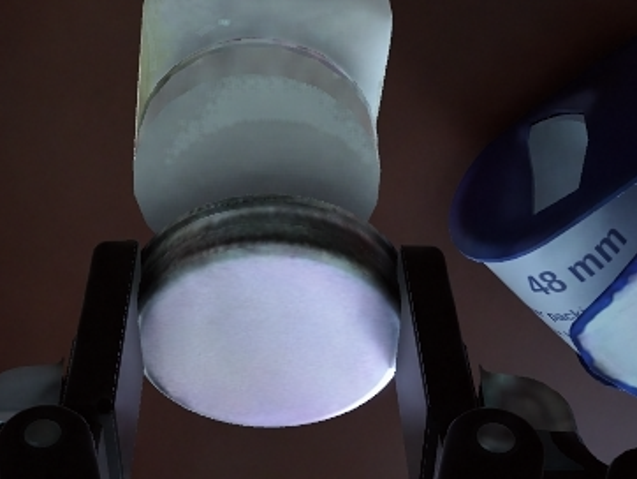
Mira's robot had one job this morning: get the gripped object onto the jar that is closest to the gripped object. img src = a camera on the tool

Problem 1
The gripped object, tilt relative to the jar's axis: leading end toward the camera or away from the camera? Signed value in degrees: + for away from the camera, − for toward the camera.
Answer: -8.3
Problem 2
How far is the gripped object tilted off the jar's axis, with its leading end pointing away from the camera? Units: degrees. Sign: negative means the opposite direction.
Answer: -8.3
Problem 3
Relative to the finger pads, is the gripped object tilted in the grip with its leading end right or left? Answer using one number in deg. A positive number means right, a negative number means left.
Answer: 0.0
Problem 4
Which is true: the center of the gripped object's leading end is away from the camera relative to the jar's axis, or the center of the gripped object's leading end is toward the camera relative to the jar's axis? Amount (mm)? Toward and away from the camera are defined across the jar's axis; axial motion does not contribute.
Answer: away, 18 mm
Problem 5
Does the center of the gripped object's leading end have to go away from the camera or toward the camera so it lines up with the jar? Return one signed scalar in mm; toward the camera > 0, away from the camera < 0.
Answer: 18
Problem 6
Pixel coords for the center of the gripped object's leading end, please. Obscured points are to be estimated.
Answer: [268, 293]
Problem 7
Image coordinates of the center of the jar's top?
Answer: [255, 182]
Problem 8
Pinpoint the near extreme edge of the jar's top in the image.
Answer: [257, 73]
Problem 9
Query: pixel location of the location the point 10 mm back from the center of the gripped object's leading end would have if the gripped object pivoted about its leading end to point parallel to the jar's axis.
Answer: [268, 334]
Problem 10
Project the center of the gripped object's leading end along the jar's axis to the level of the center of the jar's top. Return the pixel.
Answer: [269, 275]
